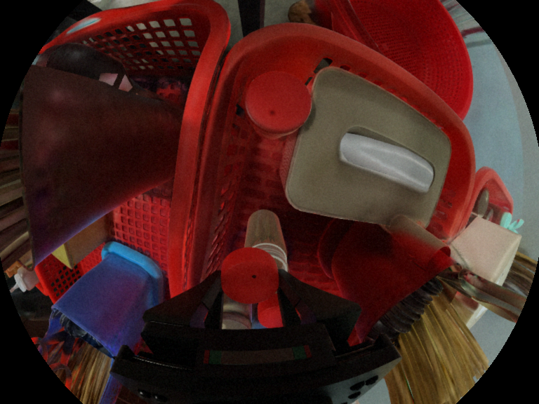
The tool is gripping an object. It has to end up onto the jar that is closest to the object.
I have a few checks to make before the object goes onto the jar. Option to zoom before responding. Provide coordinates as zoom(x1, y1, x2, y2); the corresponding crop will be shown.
zoom(190, 190, 340, 340)
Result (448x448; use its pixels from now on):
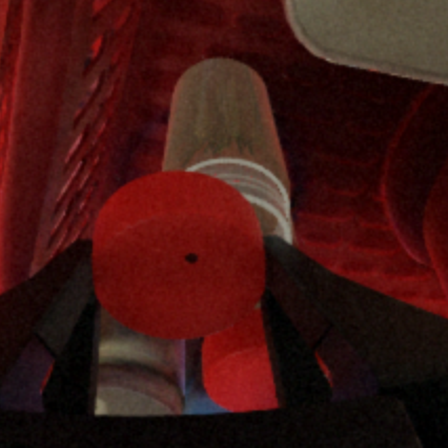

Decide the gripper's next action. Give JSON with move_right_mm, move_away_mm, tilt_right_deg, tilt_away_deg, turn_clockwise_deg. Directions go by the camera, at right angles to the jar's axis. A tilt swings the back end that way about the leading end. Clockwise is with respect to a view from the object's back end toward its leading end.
{"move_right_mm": 13.0, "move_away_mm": 5.0, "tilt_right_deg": -4, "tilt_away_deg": 1, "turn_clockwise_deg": 0}

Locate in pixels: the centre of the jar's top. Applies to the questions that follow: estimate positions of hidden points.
(227, 246)

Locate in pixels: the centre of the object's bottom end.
(177, 240)

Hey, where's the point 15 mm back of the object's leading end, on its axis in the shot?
(179, 278)

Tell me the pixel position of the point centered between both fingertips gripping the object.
(178, 259)

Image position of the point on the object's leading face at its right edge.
(261, 237)

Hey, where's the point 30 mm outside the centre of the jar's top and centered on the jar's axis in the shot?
(232, 327)

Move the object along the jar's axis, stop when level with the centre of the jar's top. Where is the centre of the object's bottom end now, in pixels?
(178, 231)

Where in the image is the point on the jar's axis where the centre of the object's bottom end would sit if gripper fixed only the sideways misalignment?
(228, 256)

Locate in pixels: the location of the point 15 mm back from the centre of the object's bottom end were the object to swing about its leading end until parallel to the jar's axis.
(175, 279)
